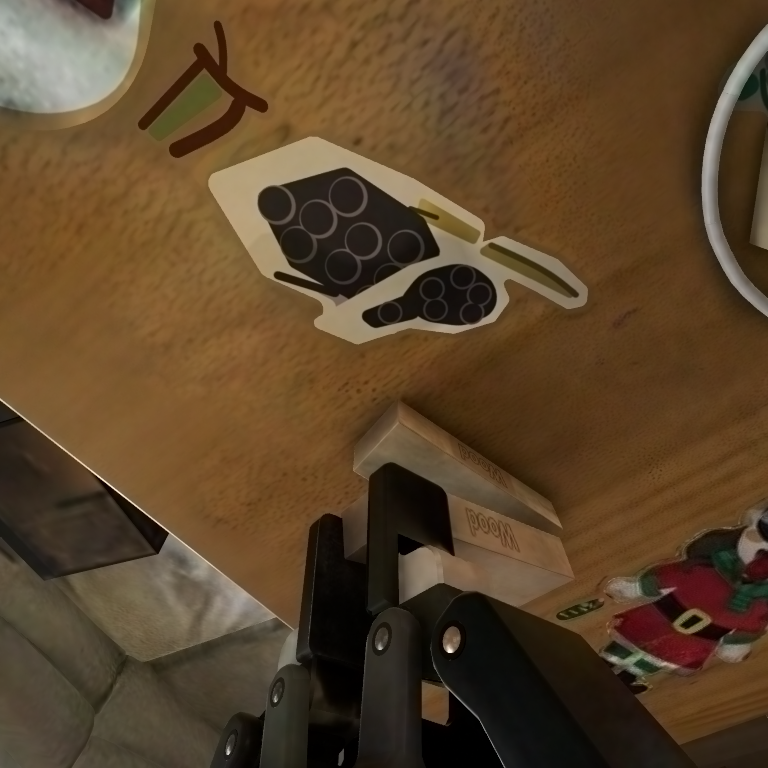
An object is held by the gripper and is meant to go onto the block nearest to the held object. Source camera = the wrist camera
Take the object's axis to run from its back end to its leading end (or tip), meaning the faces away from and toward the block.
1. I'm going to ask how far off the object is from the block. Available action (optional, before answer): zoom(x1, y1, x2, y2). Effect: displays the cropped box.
zoom(250, 300, 630, 680)
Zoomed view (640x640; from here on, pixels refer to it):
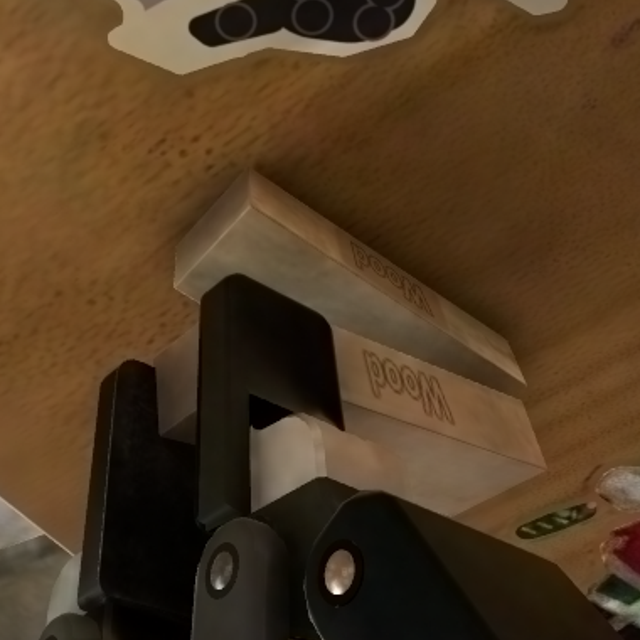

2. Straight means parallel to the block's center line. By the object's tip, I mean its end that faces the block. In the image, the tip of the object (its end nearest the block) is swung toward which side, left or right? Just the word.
left

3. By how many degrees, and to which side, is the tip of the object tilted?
2° to the left

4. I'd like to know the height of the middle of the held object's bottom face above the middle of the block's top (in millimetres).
14

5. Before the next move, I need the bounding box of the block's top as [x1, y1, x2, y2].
[169, 202, 530, 453]

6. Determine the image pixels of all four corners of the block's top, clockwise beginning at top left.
(249, 202), (530, 385), (446, 453), (169, 289)

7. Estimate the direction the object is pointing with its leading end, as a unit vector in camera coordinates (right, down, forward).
[-0.11, -0.71, 0.70]

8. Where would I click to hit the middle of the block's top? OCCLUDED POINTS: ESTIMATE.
(357, 339)

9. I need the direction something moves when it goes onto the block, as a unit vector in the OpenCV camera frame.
[-0.01, -0.47, 0.88]

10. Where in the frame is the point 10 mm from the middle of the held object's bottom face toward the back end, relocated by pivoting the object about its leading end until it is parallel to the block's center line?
(359, 421)

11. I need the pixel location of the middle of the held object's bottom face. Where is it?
(351, 380)

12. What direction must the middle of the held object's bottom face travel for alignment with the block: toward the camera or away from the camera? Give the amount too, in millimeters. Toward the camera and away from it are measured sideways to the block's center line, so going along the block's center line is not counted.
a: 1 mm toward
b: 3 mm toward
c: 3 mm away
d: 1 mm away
c

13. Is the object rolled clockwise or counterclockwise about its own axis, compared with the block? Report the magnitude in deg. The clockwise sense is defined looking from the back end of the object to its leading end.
1 degree clockwise

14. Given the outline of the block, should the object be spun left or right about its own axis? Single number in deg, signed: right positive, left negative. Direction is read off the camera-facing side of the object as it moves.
-1

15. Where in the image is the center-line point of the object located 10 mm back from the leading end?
(363, 431)

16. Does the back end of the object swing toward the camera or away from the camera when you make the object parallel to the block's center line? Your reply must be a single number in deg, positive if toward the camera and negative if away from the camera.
18

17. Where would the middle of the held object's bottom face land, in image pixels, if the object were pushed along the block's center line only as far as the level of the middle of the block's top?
(342, 331)

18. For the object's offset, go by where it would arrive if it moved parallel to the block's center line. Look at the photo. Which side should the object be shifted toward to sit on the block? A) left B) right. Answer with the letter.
B

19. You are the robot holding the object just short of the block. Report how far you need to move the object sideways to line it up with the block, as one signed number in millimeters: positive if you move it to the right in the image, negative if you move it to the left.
+3 mm
